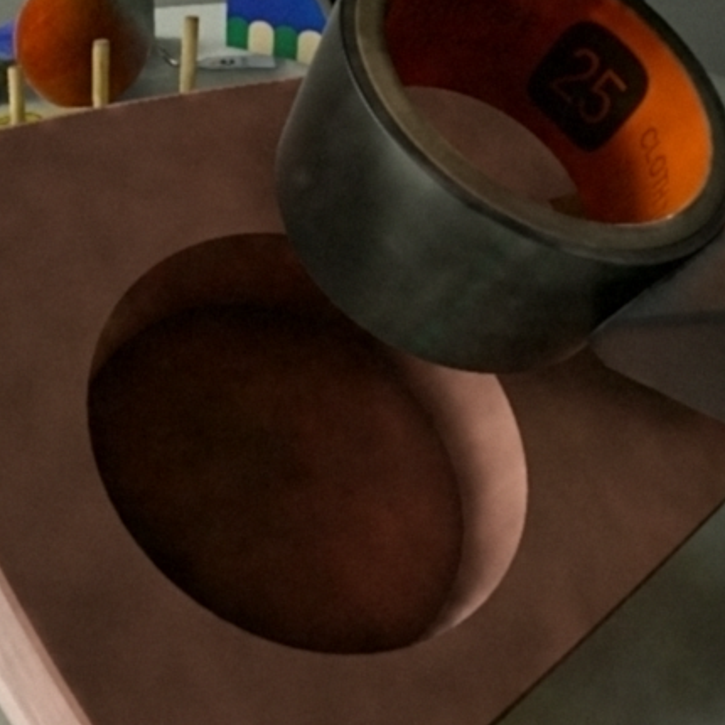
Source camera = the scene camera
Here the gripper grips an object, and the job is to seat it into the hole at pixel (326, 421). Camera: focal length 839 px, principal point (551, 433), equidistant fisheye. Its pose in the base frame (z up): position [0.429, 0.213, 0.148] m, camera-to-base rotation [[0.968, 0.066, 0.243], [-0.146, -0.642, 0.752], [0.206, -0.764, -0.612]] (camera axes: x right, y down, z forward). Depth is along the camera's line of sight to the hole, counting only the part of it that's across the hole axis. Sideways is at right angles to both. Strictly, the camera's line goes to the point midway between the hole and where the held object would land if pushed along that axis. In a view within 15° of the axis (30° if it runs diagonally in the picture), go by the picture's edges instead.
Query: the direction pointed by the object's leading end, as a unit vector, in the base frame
[-0.26, 0.47, -0.84]
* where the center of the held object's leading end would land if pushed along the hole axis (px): (415, 258)
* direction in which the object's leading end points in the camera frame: [-0.49, 0.33, 0.81]
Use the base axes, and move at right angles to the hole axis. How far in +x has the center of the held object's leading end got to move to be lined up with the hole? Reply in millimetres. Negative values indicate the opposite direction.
-9.6
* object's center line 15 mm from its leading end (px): (516, 131)
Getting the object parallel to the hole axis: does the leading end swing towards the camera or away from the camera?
towards
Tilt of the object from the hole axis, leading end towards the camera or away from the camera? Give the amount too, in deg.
11° away
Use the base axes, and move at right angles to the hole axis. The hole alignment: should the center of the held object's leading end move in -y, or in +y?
-y
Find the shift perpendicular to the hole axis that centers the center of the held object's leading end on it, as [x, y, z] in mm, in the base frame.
[-9.6, -27.6, -6.0]
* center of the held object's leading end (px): (460, 204)
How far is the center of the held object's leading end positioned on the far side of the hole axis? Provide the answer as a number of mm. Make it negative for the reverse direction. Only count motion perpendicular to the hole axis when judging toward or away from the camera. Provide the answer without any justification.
29.6
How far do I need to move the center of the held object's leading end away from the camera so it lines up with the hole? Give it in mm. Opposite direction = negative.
-29.6
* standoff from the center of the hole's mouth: 11.5 mm
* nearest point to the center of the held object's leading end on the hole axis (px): (370, 367)
